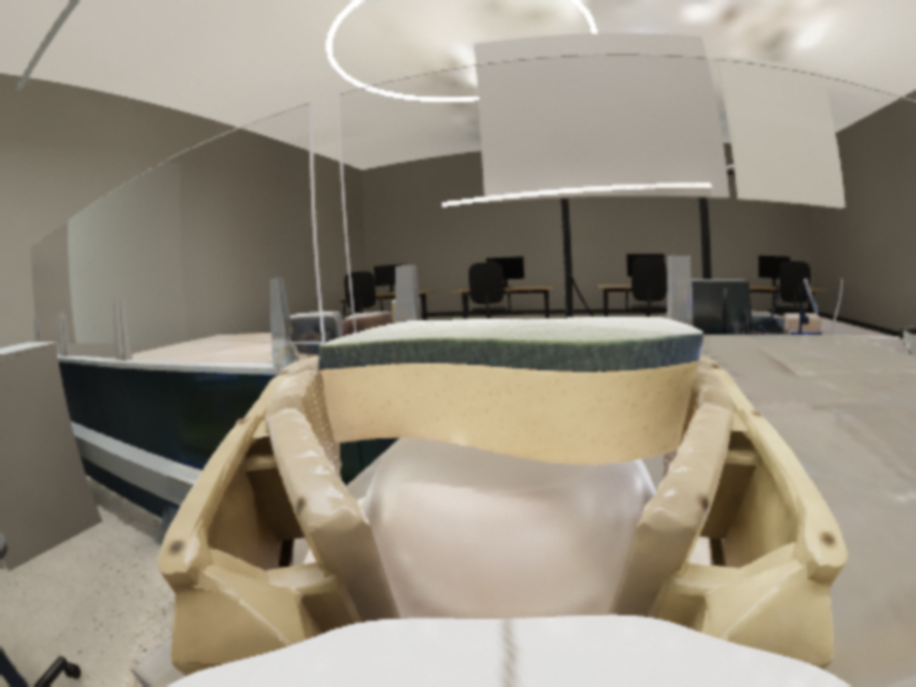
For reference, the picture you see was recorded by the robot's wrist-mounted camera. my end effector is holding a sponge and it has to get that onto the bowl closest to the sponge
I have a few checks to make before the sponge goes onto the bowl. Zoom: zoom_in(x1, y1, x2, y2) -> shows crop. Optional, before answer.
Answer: zoom_in(240, 177, 750, 687)
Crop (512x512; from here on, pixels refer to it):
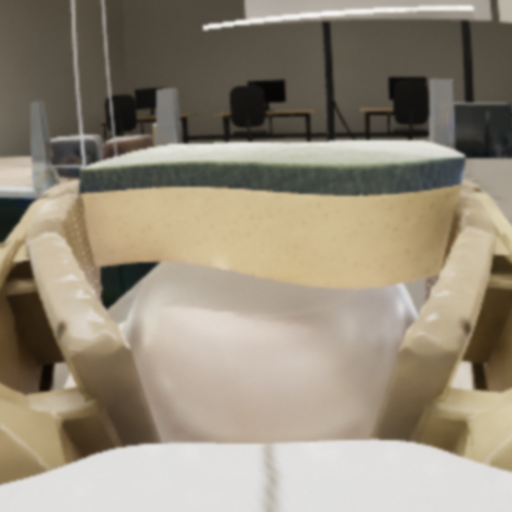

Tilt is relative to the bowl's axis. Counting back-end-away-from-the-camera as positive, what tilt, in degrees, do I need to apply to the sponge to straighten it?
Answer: -3 degrees

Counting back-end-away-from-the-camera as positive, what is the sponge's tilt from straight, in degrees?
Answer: 3 degrees

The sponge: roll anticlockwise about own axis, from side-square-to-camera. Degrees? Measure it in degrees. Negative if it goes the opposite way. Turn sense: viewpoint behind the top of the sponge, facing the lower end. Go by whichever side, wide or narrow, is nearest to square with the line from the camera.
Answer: -15

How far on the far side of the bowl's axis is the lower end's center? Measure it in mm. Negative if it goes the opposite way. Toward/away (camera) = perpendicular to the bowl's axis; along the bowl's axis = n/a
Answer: 8.6
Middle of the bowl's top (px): [270, 267]
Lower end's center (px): [268, 241]
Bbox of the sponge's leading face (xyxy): [73, 211, 438, 296]
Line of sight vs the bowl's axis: 67°
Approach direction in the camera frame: [0.05, 0.99, 0.16]
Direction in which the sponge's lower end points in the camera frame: [0.06, 0.99, 0.12]
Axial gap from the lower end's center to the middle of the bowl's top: 5.7 mm
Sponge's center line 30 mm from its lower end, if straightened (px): [266, 151]
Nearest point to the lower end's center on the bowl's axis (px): [270, 250]
